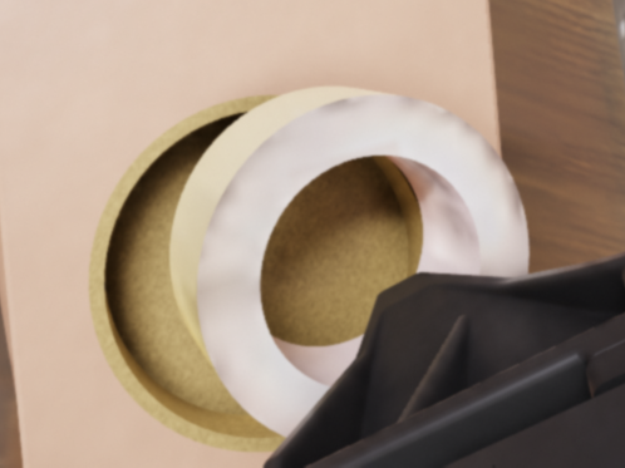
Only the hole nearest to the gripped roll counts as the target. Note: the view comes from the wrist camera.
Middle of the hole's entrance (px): (275, 272)
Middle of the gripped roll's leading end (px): (328, 243)
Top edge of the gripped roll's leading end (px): (333, 86)
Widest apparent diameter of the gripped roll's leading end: 319 px
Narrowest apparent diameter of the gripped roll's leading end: 288 px
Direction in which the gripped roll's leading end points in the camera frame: [-0.40, -0.08, 0.91]
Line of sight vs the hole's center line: 14.4 degrees
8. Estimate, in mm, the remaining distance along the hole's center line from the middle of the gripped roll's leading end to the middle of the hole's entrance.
Unclear when looking along the axis: about 2 to 24 mm. A look from the side would settle it.
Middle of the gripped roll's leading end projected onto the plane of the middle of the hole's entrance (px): (321, 239)
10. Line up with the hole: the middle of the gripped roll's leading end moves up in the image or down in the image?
Down
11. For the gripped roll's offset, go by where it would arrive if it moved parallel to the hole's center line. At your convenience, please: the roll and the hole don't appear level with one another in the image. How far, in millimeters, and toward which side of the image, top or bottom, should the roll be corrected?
Toward the bottom, 7 mm
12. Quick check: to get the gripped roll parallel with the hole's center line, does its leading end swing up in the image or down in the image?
Down
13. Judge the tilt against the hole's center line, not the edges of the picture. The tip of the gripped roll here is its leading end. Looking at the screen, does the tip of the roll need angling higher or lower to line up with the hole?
Lower
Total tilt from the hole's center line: 8.2 degrees
